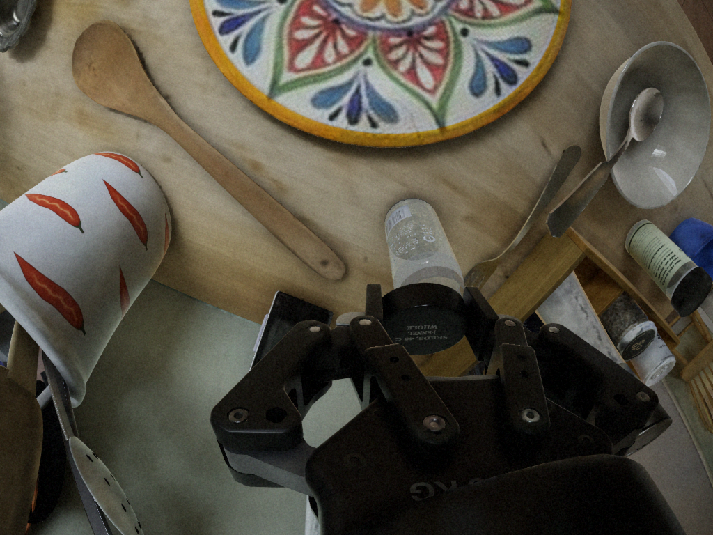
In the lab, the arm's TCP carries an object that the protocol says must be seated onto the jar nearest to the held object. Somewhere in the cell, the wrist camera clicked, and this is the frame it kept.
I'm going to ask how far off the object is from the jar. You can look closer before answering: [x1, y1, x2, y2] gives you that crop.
[310, 180, 520, 390]
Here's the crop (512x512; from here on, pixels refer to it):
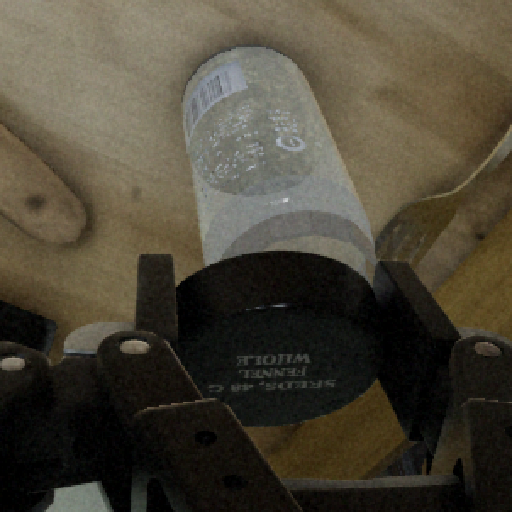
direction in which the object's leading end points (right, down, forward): [0.05, -0.73, 0.68]
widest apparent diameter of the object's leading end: 218 px
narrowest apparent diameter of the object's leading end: 128 px
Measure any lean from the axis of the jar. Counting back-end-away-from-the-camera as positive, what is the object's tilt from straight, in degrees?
9 degrees
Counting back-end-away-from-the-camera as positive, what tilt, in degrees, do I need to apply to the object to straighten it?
-9 degrees
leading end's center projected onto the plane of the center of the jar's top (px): (254, 259)
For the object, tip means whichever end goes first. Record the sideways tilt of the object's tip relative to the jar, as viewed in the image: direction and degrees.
Right, 6°
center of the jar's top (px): (301, 297)
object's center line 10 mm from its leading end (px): (271, 361)
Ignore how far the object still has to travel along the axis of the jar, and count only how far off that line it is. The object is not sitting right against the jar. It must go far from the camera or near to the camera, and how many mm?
Far from the camera, by 16 mm.
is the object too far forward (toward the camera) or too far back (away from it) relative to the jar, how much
too far forward, 16 mm
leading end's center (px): (268, 321)
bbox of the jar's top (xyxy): [219, 231, 380, 354]
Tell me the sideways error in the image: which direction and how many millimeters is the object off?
Left, 9 mm
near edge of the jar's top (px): (287, 234)
